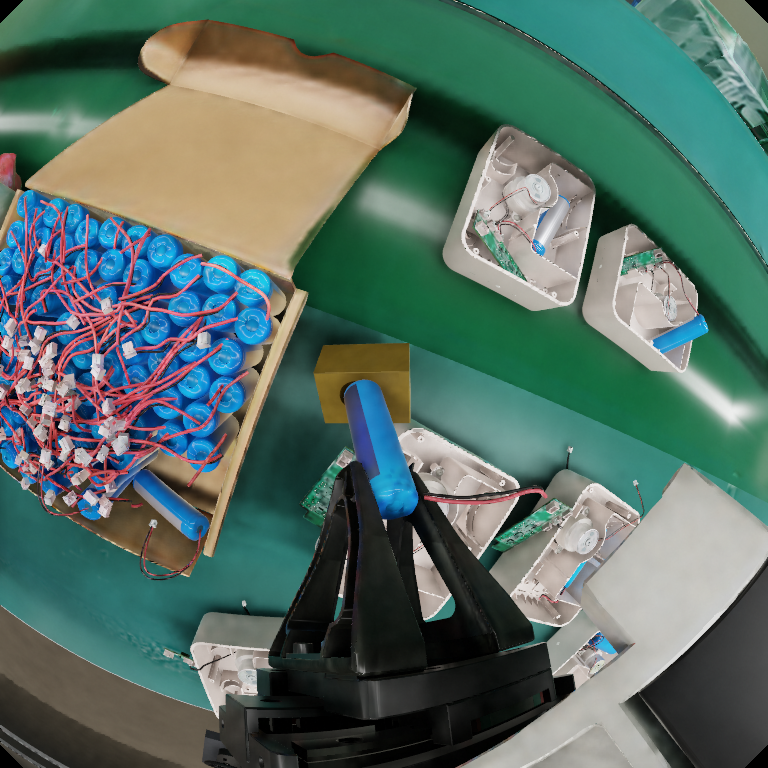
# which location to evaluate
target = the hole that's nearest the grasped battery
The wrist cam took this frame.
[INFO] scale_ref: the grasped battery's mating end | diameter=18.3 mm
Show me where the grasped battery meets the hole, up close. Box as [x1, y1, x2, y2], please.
[270, 320, 450, 500]
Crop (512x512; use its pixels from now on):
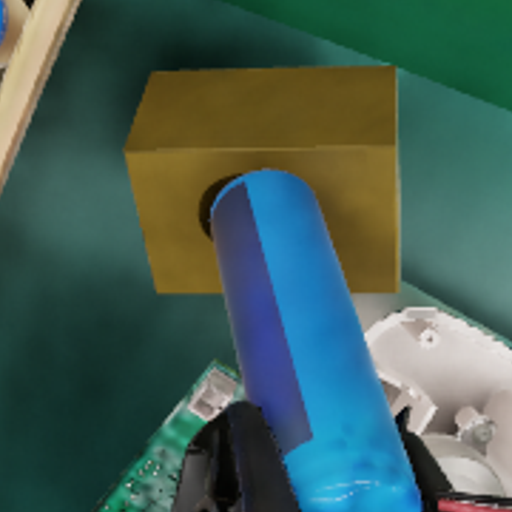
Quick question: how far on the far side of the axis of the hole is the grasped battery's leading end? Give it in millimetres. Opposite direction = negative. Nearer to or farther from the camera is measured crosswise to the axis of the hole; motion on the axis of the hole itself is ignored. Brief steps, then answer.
Leading end at (263, 212), hole at (252, 217)
Gap along the axis ≈ 2.9 mm
Pushed straight in, it lands at (265, 201)
Its miss has a component of 18.3 px to the near side
Scale that way ≈ 4.46 px/mm
Offset = 18.3 / 4.46 = 4.1 mm
So: -4.1
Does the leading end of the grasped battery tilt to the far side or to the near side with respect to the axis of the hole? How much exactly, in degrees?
far side, 6°
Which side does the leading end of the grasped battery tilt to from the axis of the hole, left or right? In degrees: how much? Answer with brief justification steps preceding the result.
Leading end at (263, 212)
50 mm back along its center line: (326, 438)
If it were straight, that would be at (224, 454)
The difference has a component of 98.1 px right
At about 7.6 px/mm, that's 98.1 / 7.6 = 12.9 mm
Its rear end leans asin(12.9 / 50) = 15° that way, so its leading end points left
So: left, 15°
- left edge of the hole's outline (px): (197, 207)
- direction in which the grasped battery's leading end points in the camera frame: [-0.21, -0.57, 0.79]
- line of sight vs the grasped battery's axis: 38°
